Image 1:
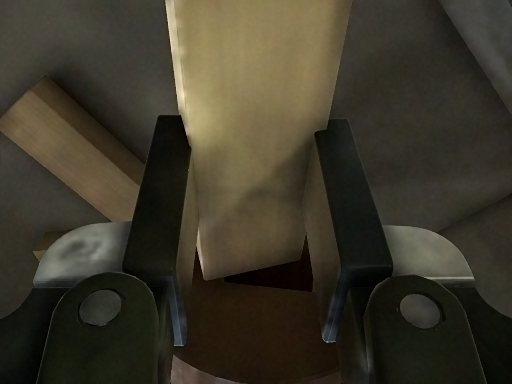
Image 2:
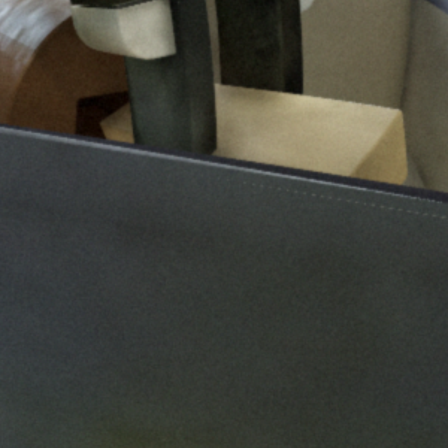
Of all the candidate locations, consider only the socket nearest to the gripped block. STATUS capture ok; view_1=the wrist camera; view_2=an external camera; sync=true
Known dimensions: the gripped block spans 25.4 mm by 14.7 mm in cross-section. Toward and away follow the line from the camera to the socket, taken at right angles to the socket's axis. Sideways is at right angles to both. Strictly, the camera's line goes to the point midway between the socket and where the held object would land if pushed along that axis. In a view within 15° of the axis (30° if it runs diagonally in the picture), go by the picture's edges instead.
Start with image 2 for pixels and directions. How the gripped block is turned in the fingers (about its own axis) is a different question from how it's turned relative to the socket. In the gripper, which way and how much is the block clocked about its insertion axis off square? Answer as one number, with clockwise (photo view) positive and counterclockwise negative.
-14.1°
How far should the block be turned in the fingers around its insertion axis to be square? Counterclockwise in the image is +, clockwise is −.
-14.1°
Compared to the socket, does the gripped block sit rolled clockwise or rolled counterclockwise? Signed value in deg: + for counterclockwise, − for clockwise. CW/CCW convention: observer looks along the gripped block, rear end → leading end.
23.2
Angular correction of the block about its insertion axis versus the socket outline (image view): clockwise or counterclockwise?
clockwise
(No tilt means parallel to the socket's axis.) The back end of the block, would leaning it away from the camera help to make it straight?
Yes
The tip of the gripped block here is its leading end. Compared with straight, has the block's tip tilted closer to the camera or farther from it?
Farther from the camera.
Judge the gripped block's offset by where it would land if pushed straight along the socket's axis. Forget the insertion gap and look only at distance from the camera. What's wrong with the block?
Too far from the camera.
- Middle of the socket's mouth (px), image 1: (266, 263)
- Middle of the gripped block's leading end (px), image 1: (246, 247)
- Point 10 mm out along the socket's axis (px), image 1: (267, 236)
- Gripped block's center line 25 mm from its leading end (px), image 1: (248, 185)
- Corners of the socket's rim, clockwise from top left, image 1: (223, 238), (317, 248), (315, 292), (211, 280)
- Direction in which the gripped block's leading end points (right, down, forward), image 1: [-0.03, 0.64, 0.77]
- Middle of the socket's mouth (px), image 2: (114, 118)
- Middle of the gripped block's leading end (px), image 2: (141, 121)
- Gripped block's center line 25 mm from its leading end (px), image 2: (197, 135)
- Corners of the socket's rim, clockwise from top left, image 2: (77, 98), (152, 86), (147, 136), (74, 152)
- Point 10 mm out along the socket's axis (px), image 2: (134, 131)
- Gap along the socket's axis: 5.8 mm
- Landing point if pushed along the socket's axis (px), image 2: (129, 114)
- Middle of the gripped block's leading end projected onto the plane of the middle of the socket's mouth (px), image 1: (246, 263)
